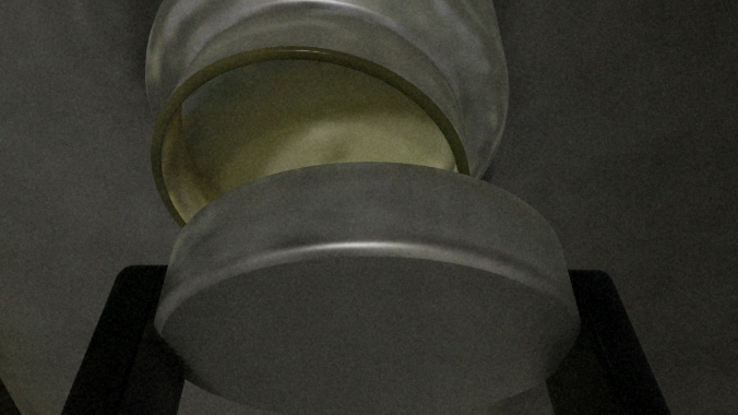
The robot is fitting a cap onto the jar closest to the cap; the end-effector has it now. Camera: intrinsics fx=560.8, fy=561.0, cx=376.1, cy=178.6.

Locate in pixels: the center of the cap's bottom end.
[368, 285]
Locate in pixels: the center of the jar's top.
[310, 193]
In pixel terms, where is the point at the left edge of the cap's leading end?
[173, 274]
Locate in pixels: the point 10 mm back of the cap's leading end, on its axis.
[368, 341]
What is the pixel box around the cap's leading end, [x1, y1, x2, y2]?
[171, 160, 562, 357]
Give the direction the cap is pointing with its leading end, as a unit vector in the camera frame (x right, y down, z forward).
[-0.01, -0.77, 0.63]
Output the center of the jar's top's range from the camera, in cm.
10.6 cm
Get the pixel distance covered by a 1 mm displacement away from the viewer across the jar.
3.9
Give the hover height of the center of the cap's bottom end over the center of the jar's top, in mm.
17.1
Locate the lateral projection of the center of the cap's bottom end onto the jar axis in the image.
[295, 263]
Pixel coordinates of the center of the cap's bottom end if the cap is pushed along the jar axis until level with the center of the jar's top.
[373, 214]
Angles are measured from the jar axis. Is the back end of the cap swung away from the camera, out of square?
Yes
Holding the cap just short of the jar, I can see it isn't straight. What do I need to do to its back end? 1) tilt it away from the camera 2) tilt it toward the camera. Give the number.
2
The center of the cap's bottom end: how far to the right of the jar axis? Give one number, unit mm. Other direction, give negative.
12.5
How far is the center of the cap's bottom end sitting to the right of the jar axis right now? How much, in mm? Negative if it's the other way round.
12.5
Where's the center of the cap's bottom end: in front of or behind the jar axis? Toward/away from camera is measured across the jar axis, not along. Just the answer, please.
Behind
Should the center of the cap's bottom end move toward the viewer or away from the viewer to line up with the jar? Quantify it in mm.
3.2 mm toward
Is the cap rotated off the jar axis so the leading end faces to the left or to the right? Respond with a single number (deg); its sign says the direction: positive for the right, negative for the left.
-5
